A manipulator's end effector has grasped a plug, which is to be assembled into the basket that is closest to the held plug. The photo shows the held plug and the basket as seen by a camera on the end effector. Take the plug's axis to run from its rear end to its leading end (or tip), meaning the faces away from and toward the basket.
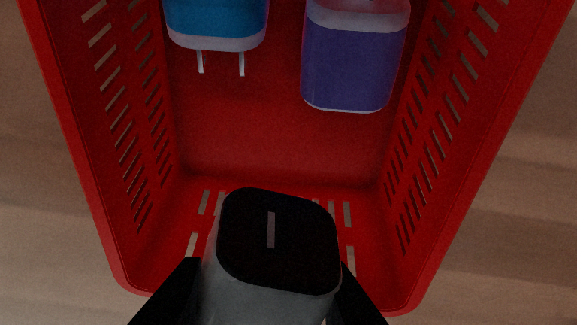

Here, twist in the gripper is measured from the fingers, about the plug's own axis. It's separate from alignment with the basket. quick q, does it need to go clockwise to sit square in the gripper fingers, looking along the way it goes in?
no
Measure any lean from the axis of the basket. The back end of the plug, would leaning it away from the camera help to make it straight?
Yes
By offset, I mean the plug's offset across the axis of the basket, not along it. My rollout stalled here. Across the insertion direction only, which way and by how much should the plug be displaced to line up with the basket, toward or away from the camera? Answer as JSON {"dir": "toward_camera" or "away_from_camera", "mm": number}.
{"dir": "toward_camera", "mm": 9}
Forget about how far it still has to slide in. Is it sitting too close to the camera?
No
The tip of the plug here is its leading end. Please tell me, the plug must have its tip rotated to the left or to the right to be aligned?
To the right.
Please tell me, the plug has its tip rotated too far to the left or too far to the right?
Too far to the left.
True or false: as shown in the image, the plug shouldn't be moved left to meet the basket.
True
